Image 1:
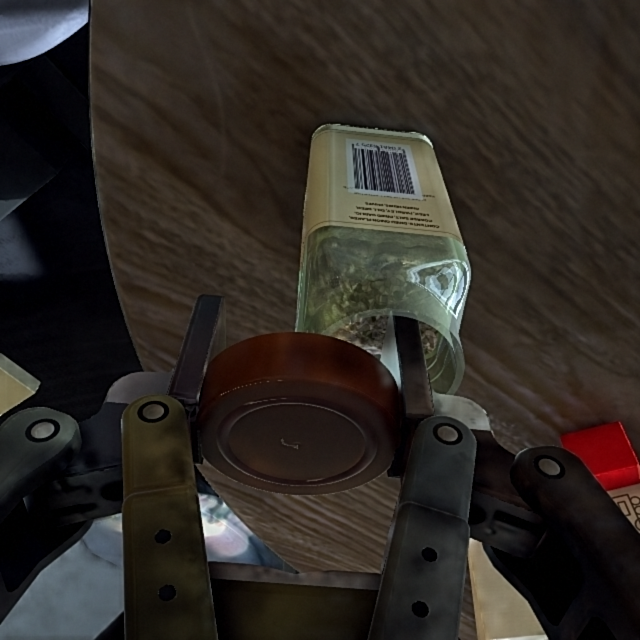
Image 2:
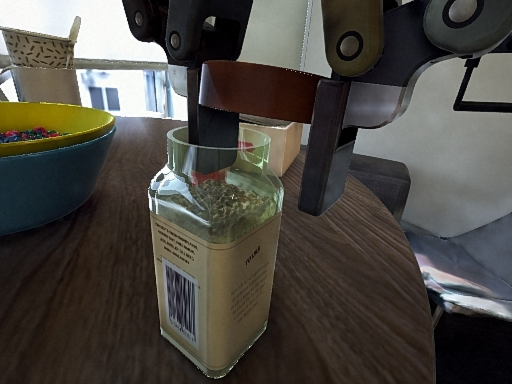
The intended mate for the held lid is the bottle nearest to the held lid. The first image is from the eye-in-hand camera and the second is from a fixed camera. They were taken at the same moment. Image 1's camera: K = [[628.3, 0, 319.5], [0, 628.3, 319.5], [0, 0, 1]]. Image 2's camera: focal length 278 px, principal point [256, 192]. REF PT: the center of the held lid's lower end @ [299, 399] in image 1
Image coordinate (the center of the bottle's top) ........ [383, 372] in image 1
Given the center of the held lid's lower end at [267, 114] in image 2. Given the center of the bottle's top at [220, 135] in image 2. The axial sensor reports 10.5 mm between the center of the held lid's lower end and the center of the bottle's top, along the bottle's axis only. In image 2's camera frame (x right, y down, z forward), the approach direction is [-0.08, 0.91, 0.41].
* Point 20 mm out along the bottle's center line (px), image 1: [390, 435]
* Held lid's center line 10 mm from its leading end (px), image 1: [297, 436]
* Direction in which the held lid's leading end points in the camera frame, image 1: [0.03, -0.72, 0.70]
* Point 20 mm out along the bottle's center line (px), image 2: [221, 78]
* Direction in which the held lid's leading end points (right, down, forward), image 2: [-0.15, 0.94, 0.30]
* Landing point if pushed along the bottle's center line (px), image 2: [264, 146]
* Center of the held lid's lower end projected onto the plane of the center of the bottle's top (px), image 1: [301, 367]
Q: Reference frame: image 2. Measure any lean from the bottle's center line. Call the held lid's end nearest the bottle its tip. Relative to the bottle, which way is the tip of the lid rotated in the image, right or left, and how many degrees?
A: Left, 5 degrees
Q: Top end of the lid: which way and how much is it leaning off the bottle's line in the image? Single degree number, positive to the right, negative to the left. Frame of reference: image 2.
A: 5°
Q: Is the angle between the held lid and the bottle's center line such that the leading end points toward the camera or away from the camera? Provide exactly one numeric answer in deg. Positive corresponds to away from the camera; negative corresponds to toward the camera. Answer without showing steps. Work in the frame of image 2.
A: -6
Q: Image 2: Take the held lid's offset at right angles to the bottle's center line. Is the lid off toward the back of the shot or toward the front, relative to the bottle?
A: Toward the front
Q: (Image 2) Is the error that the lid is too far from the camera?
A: No
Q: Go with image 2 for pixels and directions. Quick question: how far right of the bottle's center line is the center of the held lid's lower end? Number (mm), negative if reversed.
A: 16.1
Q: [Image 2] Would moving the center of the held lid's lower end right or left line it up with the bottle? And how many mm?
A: 16.1 mm left
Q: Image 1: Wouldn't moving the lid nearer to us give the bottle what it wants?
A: No
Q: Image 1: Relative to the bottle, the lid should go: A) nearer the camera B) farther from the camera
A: B
